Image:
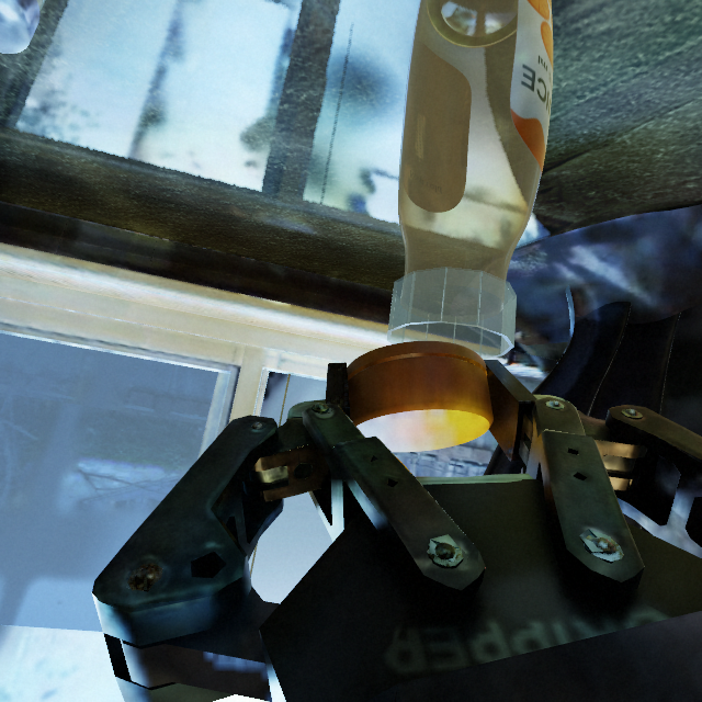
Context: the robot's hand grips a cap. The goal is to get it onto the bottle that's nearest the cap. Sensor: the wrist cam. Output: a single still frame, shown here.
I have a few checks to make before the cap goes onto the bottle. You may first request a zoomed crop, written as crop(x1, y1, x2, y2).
crop(250, 140, 610, 500)
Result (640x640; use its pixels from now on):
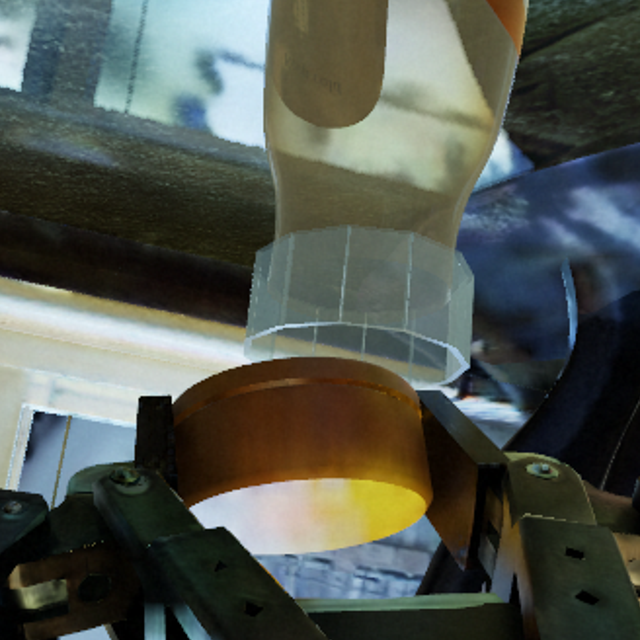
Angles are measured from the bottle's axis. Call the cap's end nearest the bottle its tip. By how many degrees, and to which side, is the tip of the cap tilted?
11.5° to the left
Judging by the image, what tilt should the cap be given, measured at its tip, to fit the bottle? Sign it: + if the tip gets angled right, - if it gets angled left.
11.5°
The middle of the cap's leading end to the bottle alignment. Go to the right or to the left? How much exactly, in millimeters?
right, 12.0 mm
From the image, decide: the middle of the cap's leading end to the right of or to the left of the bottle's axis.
left
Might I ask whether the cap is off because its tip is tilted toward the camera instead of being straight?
No
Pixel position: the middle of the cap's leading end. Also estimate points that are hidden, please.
[289, 415]
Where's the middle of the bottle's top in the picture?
[351, 361]
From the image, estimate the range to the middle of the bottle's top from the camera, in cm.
16.8 cm
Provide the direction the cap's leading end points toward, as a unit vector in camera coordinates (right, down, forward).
[-0.03, -0.87, 0.49]
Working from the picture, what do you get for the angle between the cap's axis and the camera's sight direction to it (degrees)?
64.6°
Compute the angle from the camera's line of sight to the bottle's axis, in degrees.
72.6°
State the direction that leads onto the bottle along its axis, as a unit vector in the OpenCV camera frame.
[0.14, -0.96, 0.26]
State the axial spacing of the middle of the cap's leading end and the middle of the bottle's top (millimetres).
13.3 mm
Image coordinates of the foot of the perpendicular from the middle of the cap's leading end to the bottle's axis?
[345, 420]
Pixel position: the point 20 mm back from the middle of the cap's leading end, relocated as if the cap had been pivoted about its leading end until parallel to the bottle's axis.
[278, 508]
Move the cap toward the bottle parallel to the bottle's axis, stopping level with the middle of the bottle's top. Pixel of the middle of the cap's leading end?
[295, 357]
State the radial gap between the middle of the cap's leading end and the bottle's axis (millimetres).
12.0 mm
